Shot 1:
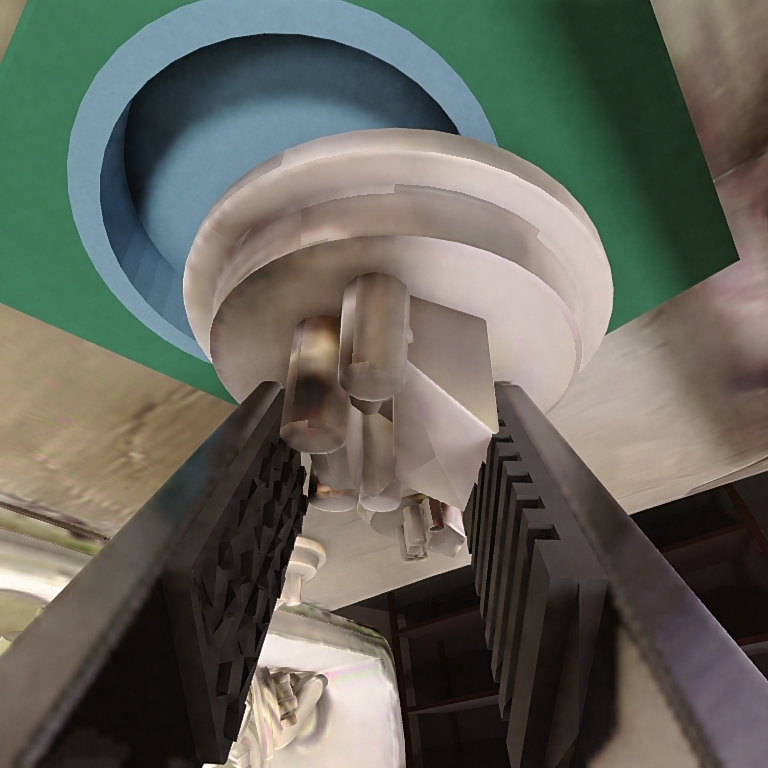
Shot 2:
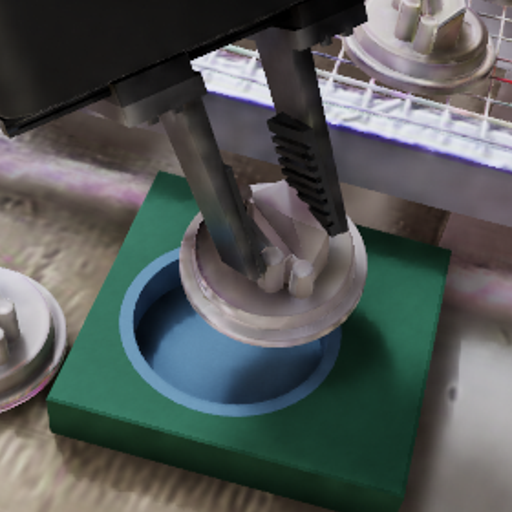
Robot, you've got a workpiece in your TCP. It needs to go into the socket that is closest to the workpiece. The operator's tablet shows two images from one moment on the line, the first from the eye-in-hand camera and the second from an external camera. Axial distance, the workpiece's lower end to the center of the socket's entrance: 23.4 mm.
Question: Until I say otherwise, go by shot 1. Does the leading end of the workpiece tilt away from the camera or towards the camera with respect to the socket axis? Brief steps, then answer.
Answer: Leading end at [395, 323]
20 mm back along its center line: [391, 425]
If it were straight, that would be at [411, 418]
The difference has a component of 6.7 px away from the camera
At about 3.86 px/mm, that's 6.7 / 3.86 = 1.7 mm
Its rear end leans asin(1.7 / 20) = 5° that way, so its leading end points towards the camera
=> Towards

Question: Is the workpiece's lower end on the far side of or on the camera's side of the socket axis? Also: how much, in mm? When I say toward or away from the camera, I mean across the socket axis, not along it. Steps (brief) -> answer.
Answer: Shot 1: leading end at [395, 323], socket at [304, 251]
Shot 2: leading end at [273, 265], socket at [232, 322]
Let g be the gap along the axis, d the offset away from shot 1's camera, and s the offset to the right in shot 1
s ≈ 15.6 mm
In shot 1 it looks 11.3 mm out along the axis: 0.57 g + 0.81 d - 0.11 s = 11.3
In shot 2 it looks 22.2 mm out along the axis: 0.61 g - 0.62 d + 0.49 s = 22.2
Solving: g = 23.4 mm, d = -0.4 mm
=> 0.4 mm to the camera's side

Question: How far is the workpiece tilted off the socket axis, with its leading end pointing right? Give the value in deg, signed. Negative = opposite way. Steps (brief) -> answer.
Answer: Leading end at [395, 323]
20 mm back along its center line: [391, 425]
If it were straight, that would be at [411, 418]
The difference has a component of 19.8 px left
At about 6.78 px/mm, that's 19.8 / 6.78 = 2.9 mm
Its rear end leans asin(2.9 / 20) = 8° that way, so its leading end points right
=> 8

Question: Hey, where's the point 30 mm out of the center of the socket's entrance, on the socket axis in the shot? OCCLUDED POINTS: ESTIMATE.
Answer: [304, 361]

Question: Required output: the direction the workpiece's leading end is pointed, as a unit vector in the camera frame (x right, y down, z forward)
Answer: [0.04, -0.83, 0.56]

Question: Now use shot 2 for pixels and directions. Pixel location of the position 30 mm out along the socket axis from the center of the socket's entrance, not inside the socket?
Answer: [239, 270]

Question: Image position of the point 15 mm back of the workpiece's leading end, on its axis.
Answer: [275, 242]

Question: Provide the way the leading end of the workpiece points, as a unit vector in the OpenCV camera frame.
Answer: [-0.09, 0.48, 0.87]

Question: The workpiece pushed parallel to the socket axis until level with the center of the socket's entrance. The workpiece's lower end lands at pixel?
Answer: [266, 306]

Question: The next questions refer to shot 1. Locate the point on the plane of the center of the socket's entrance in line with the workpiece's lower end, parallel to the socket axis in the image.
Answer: [381, 244]
